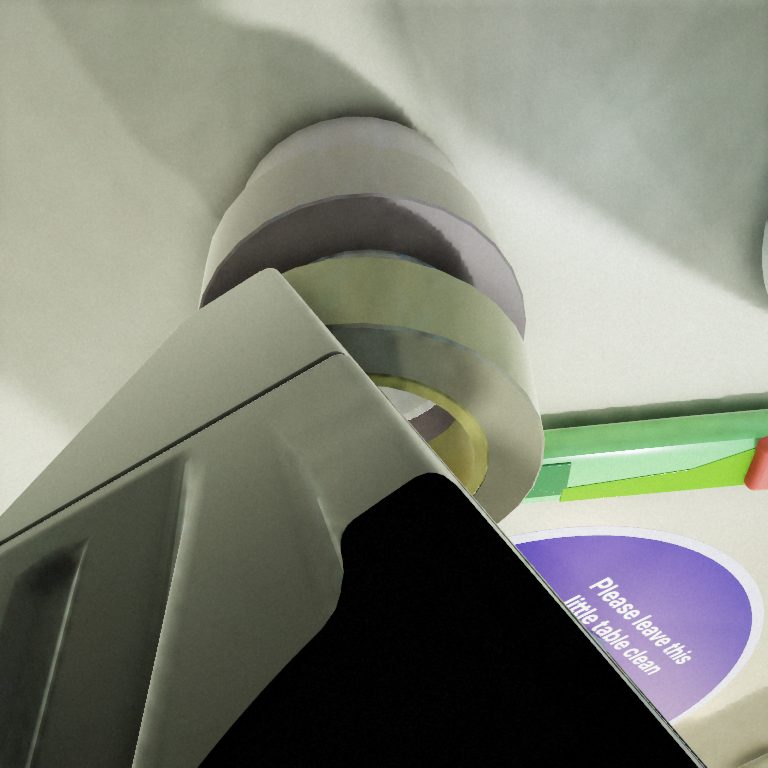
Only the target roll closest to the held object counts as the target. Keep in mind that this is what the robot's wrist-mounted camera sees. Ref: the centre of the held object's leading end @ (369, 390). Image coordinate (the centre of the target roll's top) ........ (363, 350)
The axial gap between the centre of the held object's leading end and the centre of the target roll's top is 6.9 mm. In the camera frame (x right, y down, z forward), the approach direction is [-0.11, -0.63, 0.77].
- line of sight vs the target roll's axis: 36 deg
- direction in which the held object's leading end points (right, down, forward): [0.02, -0.70, 0.72]
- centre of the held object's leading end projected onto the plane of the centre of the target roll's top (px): (364, 355)

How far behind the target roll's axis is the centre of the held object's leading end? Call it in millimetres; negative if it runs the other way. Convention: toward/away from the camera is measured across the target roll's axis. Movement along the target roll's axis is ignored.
0.8

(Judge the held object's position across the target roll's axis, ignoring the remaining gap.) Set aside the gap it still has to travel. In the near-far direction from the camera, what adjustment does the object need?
Move it nearer the camera.

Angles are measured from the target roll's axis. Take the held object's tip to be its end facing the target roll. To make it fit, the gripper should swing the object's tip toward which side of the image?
Left

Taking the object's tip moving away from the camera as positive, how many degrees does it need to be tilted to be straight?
4°

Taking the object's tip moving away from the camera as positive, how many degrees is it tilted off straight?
-4°
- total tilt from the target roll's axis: 9 deg
